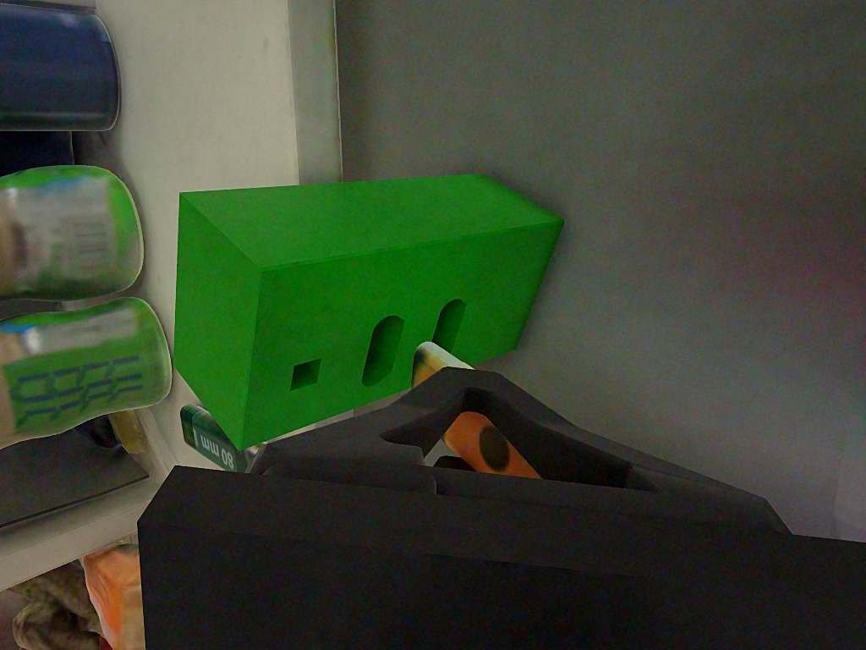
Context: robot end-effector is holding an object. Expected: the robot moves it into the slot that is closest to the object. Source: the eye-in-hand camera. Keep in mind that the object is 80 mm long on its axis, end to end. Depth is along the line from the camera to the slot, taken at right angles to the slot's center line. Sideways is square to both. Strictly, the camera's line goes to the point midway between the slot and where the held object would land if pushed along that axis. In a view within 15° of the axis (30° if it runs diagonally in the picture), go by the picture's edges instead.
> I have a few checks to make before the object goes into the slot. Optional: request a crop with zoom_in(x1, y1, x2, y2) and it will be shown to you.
zoom_in(320, 260, 580, 520)
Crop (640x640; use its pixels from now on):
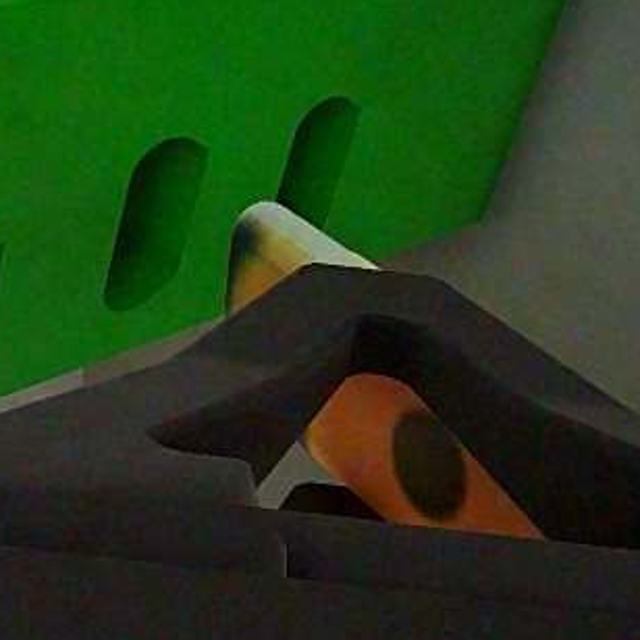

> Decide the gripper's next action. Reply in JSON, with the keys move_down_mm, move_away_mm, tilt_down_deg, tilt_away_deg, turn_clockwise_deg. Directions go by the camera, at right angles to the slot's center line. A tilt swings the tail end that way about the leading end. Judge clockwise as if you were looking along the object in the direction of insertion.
{"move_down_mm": 2.2, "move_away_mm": -0.9, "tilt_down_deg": 3, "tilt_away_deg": 16, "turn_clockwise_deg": 0}

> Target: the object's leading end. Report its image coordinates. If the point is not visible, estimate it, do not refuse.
[255, 288]

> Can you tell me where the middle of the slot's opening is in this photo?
[155, 225]

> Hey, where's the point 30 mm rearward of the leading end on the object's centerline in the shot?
[423, 418]

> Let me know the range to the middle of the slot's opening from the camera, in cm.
17.9 cm

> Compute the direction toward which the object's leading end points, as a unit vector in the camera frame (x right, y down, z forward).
[-0.56, -0.36, 0.75]

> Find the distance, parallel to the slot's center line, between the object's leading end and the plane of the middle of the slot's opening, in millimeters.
15 mm

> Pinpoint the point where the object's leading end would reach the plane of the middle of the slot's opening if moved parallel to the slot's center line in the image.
[171, 214]

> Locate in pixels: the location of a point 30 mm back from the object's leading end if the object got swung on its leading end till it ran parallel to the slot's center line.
[446, 457]
